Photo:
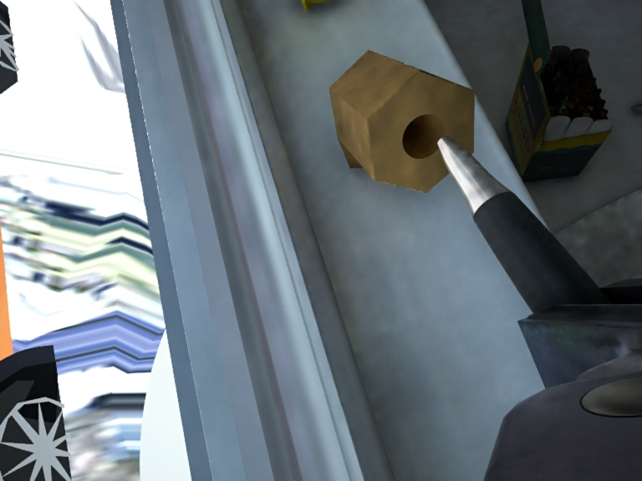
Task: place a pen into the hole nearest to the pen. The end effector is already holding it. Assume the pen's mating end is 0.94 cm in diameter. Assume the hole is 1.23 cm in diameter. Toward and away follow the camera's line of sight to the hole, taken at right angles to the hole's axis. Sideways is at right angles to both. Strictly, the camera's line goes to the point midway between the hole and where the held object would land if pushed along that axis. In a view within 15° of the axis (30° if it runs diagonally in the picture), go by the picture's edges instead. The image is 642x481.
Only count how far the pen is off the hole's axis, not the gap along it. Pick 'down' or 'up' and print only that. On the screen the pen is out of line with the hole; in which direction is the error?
up
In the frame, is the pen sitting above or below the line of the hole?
Above
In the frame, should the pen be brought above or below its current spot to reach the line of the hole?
Below
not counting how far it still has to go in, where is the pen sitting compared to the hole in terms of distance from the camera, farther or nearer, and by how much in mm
nearer, 1 mm
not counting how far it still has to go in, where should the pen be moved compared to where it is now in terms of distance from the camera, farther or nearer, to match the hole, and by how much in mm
farther, 1 mm
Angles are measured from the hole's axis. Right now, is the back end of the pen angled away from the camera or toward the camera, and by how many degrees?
Away from the camera, 17 degrees
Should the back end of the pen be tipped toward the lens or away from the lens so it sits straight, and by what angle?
Toward the lens, 17°
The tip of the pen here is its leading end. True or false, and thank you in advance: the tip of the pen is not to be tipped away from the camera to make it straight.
False
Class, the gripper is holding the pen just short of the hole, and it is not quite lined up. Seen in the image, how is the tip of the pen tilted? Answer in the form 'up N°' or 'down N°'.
up 14°
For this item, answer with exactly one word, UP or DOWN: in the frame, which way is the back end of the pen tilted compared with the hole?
DOWN
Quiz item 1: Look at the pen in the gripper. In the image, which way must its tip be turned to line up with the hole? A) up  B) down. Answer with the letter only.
B
